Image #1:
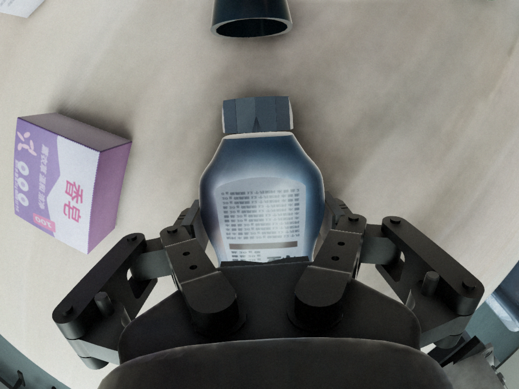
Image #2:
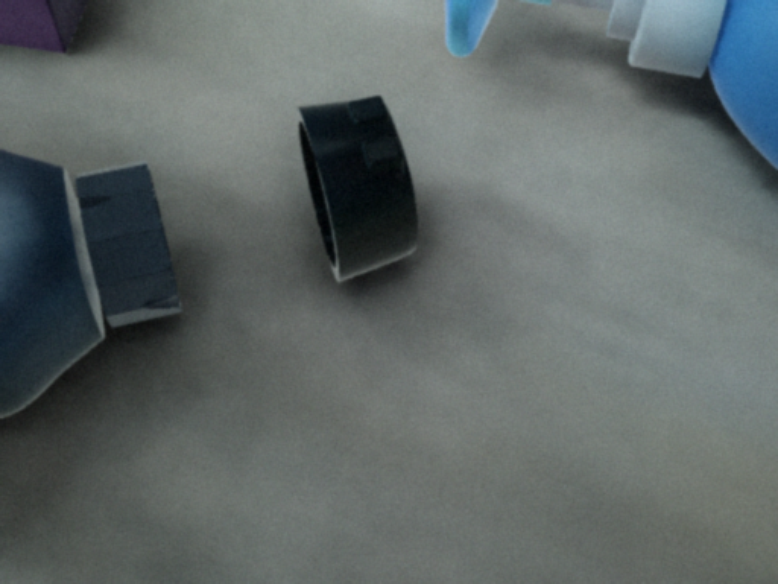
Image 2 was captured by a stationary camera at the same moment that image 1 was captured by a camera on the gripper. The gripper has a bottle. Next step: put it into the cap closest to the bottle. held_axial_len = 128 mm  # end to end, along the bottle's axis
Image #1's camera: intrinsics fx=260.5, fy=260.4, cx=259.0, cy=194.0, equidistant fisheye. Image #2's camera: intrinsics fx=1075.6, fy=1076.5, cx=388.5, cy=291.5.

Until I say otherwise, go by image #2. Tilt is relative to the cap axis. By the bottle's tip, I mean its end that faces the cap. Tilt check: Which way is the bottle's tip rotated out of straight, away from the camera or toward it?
The tip is rotated 3° away from the camera.
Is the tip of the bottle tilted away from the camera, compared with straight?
Yes
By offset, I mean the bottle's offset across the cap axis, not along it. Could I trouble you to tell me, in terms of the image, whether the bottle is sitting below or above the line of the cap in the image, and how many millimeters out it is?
Below, 1.2 mm
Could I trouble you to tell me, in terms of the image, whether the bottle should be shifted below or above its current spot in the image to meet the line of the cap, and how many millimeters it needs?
Above, 1.2 mm
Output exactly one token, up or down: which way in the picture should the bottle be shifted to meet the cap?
up
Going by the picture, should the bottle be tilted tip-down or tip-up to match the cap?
tip-up
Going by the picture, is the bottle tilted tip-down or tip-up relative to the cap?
tip-down
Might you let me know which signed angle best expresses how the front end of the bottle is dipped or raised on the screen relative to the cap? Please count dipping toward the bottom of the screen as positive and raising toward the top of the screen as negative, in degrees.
+2°
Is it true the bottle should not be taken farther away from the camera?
Yes
